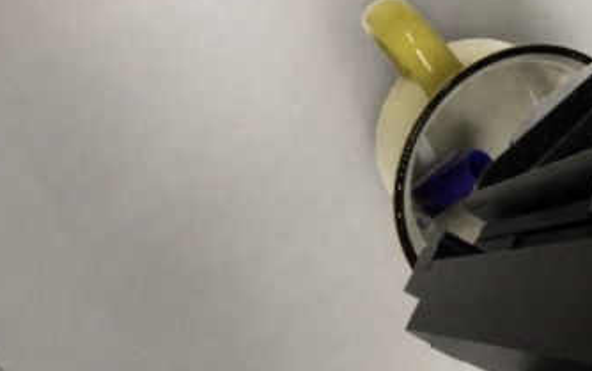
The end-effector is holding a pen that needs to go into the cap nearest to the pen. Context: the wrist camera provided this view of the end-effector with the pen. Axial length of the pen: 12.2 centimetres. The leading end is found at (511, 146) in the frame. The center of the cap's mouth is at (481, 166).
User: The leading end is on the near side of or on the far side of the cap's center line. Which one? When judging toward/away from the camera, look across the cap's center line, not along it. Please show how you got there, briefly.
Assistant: Leading end at (511, 146), cap at (481, 166)
Gap along the axis ≈ 22.8 mm
Pushed straight in, it lands at (476, 169)
Its miss has a component of 4.9 px to the near side
Scale that way ≈ 1.8 px/mm
Offset = 4.9 / 1.8 = 2.7 mm
=> near side
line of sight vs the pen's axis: 33°
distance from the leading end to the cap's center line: 2.7 mm
